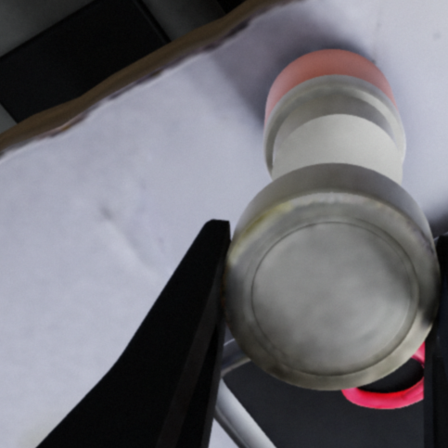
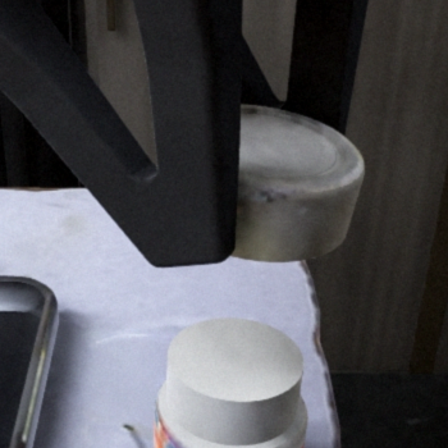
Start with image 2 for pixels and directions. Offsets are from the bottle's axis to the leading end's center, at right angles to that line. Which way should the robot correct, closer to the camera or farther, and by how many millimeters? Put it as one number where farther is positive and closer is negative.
-1.7 mm
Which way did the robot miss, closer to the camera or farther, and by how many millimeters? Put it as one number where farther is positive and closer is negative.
+1.7 mm
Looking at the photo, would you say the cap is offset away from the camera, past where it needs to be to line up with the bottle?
Yes
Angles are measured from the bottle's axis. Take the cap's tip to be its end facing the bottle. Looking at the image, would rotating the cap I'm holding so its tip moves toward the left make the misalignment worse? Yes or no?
Yes
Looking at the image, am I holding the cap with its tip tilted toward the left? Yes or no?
Yes
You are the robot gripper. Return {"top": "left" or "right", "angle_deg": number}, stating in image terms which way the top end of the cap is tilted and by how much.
{"top": "right", "angle_deg": 6}
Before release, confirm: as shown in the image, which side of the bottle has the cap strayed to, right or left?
Right
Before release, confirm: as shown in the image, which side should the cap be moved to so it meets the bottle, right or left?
Left
